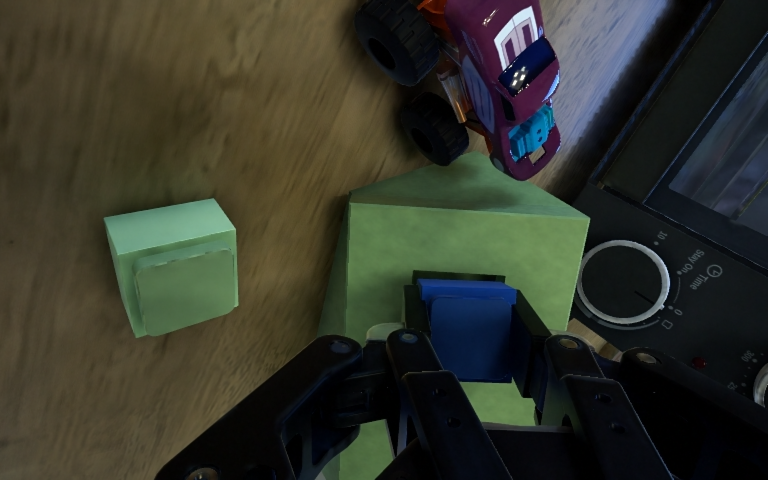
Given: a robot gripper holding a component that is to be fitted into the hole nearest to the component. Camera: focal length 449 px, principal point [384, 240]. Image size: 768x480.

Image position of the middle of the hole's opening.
[454, 314]
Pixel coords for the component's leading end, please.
[457, 322]
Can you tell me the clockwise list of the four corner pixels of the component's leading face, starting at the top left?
[416, 278], [501, 281], [496, 365], [413, 362]
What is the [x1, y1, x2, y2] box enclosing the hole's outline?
[405, 269, 505, 357]
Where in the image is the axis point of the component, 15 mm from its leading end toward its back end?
[464, 331]
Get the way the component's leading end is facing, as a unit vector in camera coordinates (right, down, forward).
[-0.01, -0.04, 1.00]
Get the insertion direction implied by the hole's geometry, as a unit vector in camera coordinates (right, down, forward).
[0.00, -0.31, 0.95]
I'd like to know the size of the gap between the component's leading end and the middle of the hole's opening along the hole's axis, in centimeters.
0.63
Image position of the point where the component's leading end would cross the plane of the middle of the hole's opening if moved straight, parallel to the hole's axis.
[454, 314]
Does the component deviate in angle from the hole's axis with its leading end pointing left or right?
left
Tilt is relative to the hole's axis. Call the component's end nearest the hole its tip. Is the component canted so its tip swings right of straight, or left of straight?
Left
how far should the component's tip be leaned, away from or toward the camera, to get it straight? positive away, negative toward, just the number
-15°
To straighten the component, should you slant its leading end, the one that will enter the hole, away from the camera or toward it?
toward
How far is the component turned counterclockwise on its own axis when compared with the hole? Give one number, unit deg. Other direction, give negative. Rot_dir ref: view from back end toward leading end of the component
+1
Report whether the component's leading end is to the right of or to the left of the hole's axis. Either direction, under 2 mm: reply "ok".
ok
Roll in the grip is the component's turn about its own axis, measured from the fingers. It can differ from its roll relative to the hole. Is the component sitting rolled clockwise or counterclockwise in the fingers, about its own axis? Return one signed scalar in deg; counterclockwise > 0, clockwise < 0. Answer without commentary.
0
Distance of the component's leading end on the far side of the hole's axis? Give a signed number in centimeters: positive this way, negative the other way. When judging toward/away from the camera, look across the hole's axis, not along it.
-0.01
